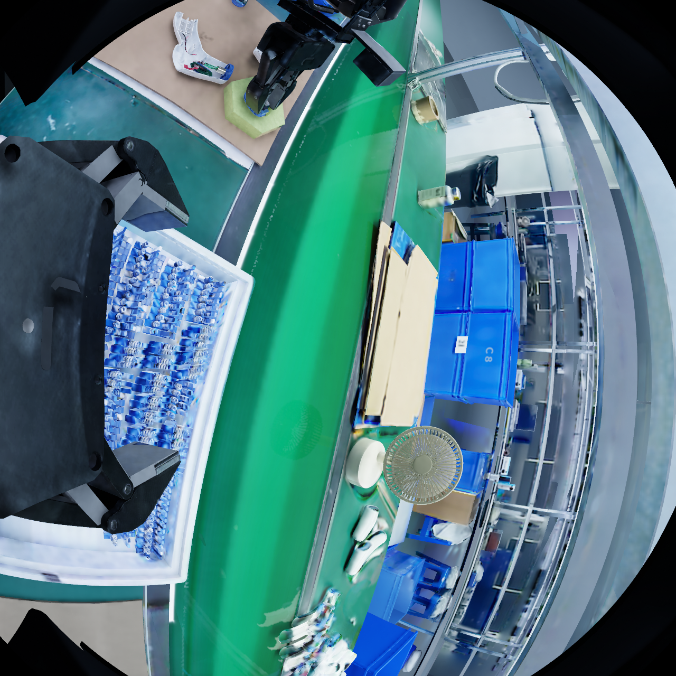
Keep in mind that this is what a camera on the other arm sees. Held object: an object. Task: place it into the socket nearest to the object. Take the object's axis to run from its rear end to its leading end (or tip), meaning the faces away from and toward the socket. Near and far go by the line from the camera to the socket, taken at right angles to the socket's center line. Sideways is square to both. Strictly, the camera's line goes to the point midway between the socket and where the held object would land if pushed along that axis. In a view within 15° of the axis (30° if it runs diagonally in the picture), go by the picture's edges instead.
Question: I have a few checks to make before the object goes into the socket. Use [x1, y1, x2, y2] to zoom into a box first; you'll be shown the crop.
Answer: [200, 60, 300, 160]
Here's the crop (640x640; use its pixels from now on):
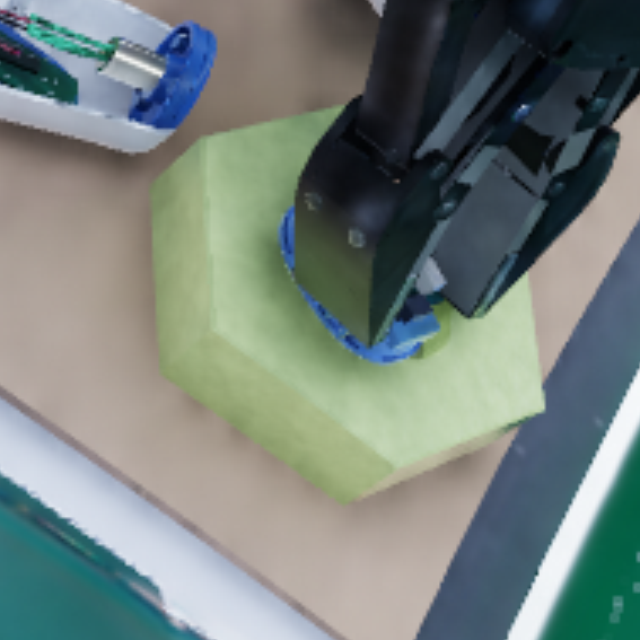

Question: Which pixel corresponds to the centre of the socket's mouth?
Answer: (380, 273)

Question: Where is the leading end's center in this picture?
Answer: (346, 286)

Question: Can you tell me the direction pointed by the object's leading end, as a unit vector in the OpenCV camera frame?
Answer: [-0.76, -0.03, 0.65]

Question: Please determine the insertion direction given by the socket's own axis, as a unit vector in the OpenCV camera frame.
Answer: [-0.77, -0.03, 0.64]

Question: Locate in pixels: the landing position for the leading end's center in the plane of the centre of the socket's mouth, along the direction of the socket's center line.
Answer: (334, 296)

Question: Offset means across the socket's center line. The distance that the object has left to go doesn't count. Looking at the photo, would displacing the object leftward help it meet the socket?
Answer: No

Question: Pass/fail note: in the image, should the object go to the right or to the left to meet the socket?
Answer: To the right

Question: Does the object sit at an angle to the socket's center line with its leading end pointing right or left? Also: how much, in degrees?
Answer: right, 1 degree

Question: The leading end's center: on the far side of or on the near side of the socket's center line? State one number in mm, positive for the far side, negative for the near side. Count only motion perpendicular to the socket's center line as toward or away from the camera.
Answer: -18.1

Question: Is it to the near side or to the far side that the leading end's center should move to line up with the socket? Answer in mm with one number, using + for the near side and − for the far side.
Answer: -18.1
